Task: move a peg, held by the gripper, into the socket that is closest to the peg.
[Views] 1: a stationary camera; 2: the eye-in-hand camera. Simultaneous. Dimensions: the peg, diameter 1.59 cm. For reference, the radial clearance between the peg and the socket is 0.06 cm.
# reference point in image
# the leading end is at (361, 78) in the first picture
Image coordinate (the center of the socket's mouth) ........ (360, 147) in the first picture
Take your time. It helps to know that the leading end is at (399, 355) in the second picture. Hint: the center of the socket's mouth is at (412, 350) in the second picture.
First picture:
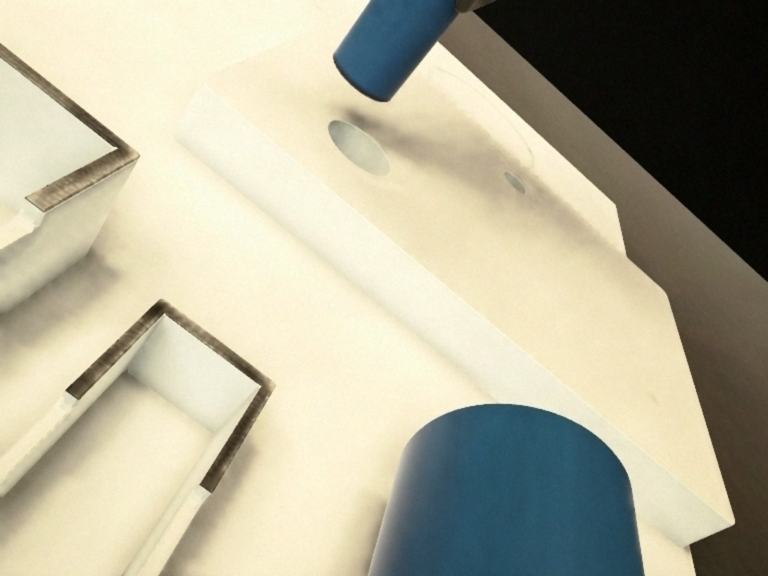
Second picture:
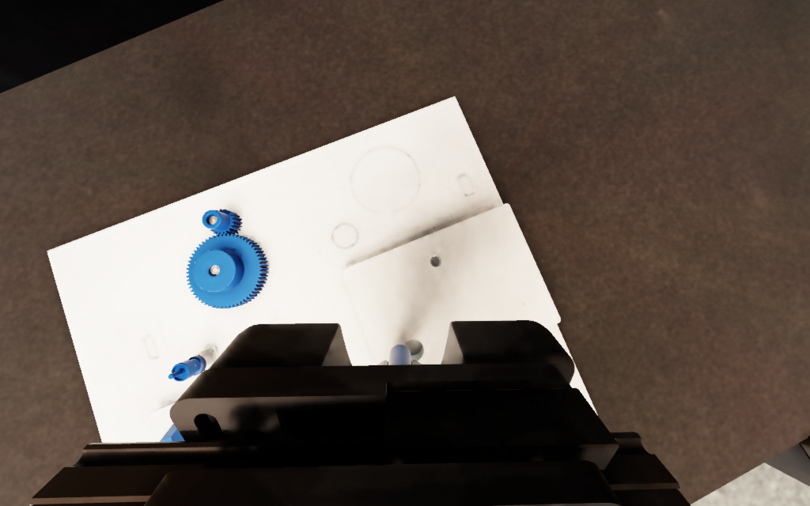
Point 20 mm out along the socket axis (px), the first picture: (415, 78)
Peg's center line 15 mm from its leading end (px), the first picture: (403, 22)
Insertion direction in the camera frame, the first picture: [-0.60, 0.60, 0.53]
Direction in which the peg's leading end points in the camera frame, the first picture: [-0.60, 0.59, 0.54]
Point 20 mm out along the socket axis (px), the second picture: (414, 359)
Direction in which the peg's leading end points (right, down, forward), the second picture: [-0.02, 0.07, 1.00]
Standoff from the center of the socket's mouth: 11.0 mm
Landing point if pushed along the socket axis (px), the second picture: (400, 350)
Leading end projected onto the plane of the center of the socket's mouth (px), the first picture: (333, 115)
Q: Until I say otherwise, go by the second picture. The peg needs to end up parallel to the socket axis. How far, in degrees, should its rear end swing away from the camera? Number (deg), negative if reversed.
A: -0.9
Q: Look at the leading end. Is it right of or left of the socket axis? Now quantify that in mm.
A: Left, 10.0 mm
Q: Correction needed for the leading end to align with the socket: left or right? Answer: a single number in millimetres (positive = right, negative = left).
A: 10.0
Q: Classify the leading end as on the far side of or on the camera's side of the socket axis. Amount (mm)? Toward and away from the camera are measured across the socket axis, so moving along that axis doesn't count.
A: Camera's side, 0.5 mm
